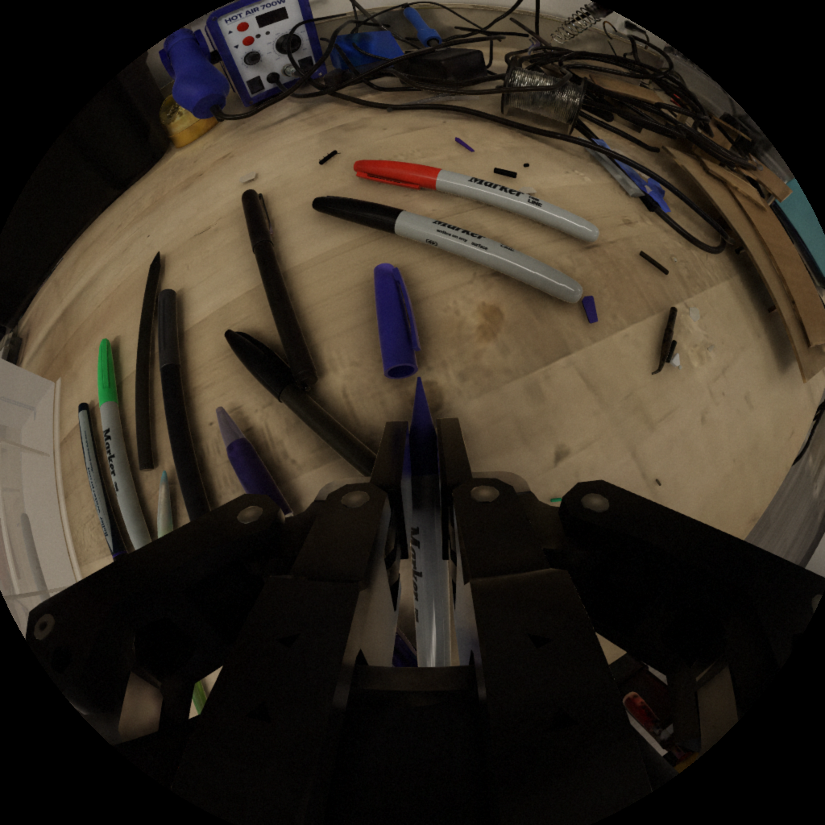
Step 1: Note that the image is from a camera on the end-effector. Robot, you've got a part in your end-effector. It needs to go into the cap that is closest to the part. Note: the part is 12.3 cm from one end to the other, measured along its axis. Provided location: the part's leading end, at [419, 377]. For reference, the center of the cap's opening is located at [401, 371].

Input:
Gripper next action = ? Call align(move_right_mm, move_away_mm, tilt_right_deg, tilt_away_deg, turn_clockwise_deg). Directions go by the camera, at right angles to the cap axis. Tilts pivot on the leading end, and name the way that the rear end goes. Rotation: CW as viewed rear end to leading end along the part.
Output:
align(-5.6, 3.1, 7, -2, 0)
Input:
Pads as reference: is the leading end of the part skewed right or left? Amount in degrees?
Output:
0.8° left
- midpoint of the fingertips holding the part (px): [424, 449]
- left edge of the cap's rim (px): [387, 374]
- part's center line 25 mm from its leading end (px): [423, 453]
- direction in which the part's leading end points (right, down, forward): [-0.05, -0.97, 0.26]
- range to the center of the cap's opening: 10.6 cm
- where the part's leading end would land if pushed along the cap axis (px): [416, 364]
